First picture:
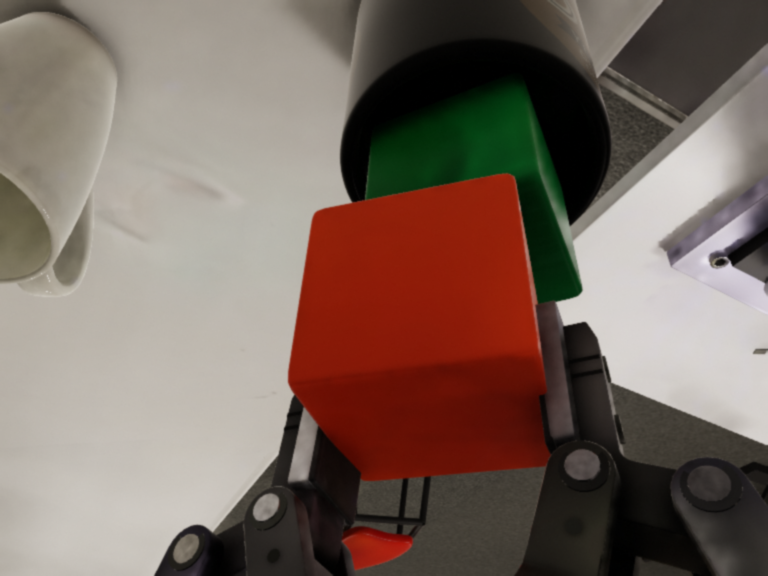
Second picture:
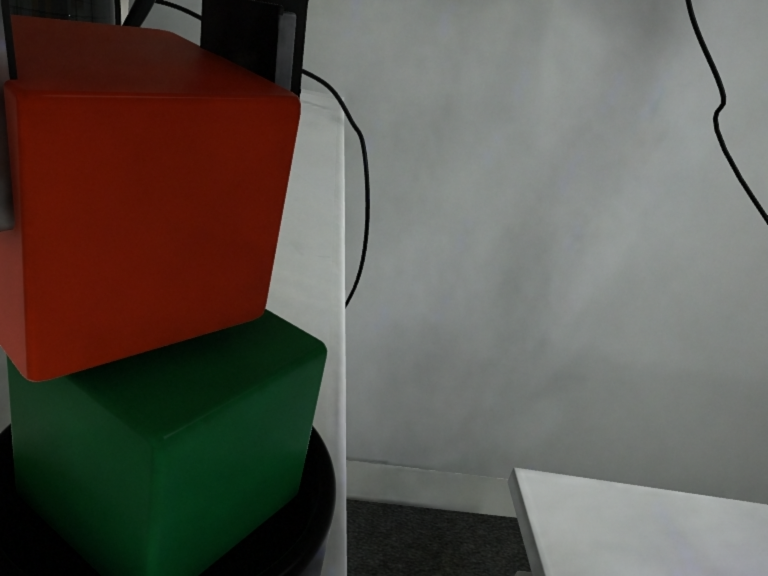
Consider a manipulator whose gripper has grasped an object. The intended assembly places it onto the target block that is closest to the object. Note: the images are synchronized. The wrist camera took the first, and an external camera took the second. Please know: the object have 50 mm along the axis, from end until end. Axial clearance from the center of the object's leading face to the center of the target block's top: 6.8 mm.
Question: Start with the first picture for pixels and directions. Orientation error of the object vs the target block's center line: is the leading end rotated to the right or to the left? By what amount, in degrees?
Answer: left, 1°
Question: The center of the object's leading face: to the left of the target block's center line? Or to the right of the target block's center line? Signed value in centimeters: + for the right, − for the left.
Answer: -1.21
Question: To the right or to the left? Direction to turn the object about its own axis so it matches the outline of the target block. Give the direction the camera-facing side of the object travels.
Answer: left
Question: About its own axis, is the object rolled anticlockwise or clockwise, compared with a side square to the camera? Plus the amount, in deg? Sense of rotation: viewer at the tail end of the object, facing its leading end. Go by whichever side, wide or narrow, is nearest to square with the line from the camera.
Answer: anticlockwise, 13°
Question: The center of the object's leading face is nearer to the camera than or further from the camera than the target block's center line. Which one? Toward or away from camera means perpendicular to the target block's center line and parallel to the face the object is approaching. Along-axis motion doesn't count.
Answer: nearer
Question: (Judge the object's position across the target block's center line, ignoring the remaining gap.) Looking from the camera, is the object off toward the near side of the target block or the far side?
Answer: Near side
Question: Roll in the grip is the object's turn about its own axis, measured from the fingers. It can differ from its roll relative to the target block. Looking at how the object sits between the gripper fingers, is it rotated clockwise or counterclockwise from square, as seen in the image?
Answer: Clockwise
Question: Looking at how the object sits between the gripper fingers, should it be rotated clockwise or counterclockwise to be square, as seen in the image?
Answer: Counterclockwise
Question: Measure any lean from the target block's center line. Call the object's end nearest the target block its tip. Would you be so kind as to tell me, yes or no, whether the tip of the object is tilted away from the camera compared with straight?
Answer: No
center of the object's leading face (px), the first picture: (432,257)
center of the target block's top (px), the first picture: (477,266)
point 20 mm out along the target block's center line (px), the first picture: (480,321)
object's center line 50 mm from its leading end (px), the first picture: (434,427)
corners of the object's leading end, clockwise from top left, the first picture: (312,208), (513,169), (537,299), (371,323)
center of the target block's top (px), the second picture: (177,332)
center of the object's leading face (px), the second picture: (106,289)
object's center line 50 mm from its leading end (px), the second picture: (113,52)
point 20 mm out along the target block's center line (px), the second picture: (183,252)
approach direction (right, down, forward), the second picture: [-0.21, 0.87, 0.45]
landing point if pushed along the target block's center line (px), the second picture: (105,315)
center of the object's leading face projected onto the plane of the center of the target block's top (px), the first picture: (432,239)
